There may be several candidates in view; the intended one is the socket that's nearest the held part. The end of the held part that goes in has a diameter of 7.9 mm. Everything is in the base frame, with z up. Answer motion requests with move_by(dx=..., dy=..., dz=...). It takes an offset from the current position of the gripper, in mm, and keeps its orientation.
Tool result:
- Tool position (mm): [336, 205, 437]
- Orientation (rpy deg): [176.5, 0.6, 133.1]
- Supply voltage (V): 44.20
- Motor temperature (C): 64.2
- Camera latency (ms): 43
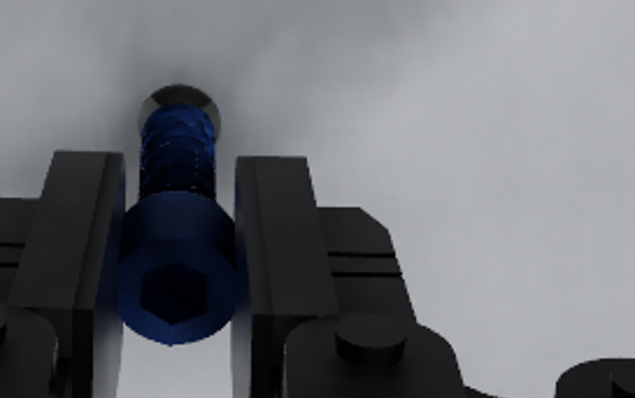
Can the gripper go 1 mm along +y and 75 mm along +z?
move_by(dx=0, dy=1, dz=75)
